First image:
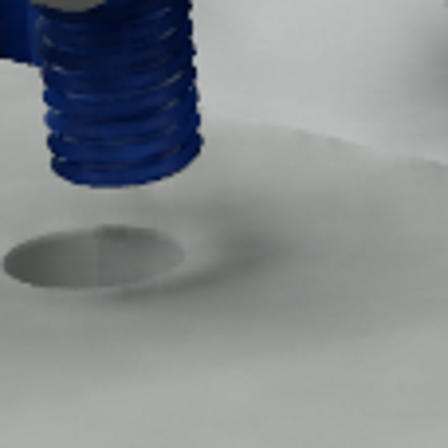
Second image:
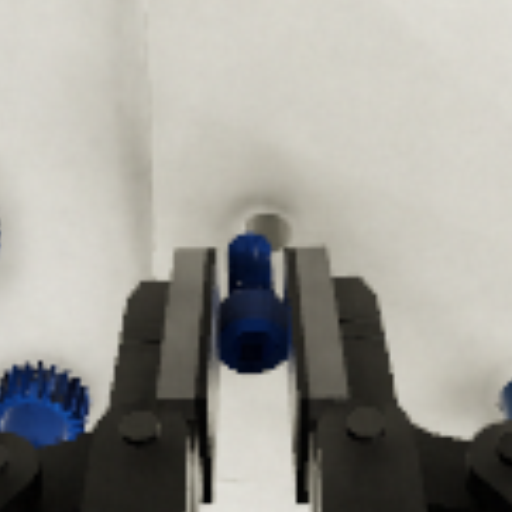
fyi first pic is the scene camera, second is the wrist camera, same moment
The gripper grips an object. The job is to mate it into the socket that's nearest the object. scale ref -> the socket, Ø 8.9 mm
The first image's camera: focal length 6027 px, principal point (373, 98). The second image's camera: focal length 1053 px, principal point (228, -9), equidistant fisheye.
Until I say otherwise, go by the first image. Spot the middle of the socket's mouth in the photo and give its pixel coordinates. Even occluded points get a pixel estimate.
(94, 253)
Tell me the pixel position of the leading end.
(125, 155)
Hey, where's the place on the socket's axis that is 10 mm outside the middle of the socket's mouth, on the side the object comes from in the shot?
(79, 63)
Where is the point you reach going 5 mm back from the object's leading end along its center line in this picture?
(118, 64)
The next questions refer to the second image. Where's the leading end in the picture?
(249, 249)
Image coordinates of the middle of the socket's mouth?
(266, 234)
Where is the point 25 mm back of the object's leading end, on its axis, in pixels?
(252, 341)
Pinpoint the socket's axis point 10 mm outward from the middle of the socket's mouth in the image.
(264, 270)
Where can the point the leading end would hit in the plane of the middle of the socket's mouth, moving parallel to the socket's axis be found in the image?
(250, 234)
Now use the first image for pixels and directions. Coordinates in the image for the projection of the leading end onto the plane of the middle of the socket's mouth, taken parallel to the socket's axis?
(132, 236)
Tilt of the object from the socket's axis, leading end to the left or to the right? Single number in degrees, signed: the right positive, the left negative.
0
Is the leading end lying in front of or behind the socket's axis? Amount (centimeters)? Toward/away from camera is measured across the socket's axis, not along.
behind, 0.2 cm
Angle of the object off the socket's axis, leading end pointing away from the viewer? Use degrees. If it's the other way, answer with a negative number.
+6
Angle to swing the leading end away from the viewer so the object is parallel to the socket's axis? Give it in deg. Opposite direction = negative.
-6
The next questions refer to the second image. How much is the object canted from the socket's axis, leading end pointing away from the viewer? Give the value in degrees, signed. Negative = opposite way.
+4
